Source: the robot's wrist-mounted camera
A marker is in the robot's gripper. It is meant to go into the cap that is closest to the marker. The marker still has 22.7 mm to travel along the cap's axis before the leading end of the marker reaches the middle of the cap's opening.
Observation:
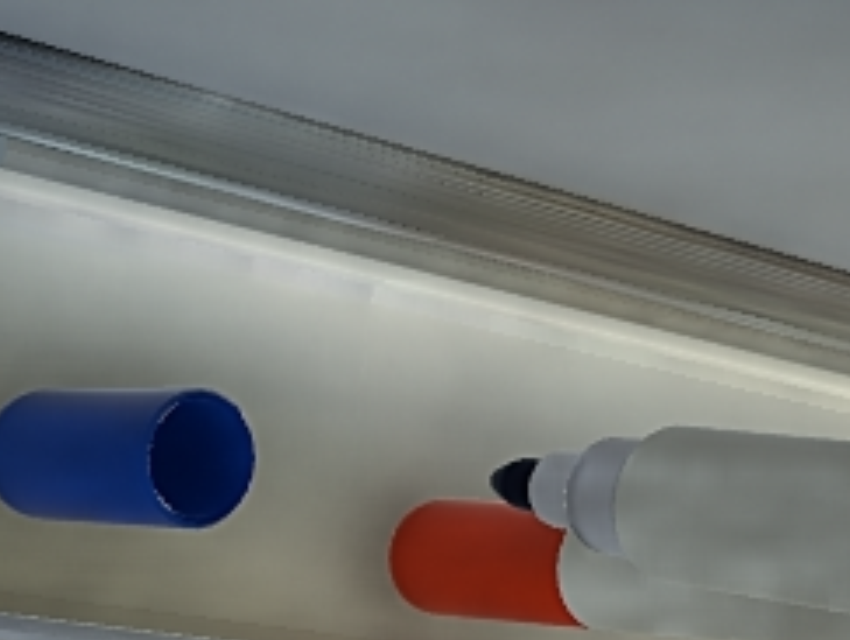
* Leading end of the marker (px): (497, 480)
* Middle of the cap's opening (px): (200, 458)
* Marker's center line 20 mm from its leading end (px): (670, 503)
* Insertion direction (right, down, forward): [-0.74, -0.01, 0.67]
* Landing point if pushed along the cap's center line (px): (303, 466)
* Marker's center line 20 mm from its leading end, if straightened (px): (691, 493)

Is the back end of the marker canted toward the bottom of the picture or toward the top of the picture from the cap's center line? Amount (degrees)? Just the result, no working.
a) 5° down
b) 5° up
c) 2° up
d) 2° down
d

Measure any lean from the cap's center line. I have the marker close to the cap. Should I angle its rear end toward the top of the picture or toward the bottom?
Top

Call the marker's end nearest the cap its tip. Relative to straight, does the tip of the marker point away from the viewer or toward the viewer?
away

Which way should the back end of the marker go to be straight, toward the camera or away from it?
Away from the camera, by 5°.

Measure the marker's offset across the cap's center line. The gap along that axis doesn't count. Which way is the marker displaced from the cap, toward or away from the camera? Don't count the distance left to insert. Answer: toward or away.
away
